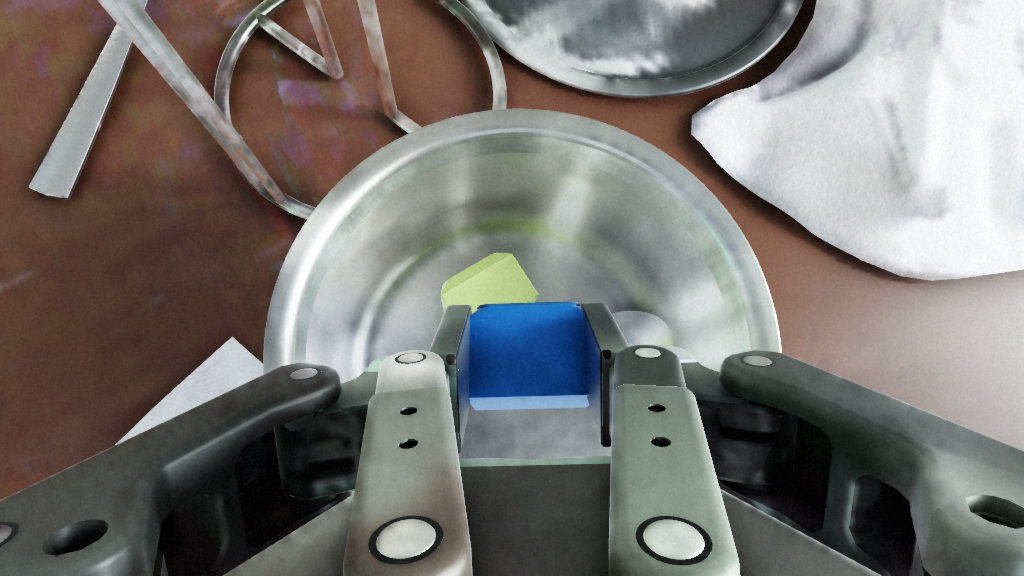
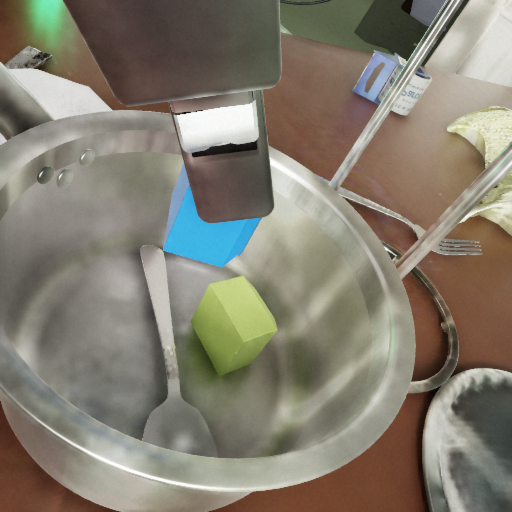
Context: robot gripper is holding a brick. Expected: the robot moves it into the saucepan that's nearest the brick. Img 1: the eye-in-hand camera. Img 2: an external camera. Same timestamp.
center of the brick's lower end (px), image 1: [529, 372]
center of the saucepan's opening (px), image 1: [529, 344]
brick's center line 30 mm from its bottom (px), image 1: [529, 353]
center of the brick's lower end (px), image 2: [198, 229]
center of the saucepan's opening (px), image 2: [219, 241]
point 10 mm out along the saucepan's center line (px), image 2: [229, 221]
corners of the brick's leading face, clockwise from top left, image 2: [171, 193], [226, 212], [228, 270], [162, 251]
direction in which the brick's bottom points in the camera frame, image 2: [-0.41, 0.70, 0.58]
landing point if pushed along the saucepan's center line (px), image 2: [196, 234]
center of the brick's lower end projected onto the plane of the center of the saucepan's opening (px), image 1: [528, 372]
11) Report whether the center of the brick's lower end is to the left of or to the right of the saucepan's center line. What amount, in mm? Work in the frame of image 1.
left, 0.4 mm
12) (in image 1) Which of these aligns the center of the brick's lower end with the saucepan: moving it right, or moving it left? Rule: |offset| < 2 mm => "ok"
ok
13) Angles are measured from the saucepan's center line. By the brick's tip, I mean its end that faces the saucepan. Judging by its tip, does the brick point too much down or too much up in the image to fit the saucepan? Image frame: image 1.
down
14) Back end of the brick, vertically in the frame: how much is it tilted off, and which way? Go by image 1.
2°, up
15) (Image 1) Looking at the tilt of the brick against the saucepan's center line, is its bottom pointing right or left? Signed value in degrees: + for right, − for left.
6
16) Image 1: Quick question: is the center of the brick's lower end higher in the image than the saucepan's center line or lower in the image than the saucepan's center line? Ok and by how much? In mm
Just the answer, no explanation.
lower, 8.5 mm
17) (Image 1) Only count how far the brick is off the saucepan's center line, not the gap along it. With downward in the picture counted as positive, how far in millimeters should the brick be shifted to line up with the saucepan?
-8.5 mm
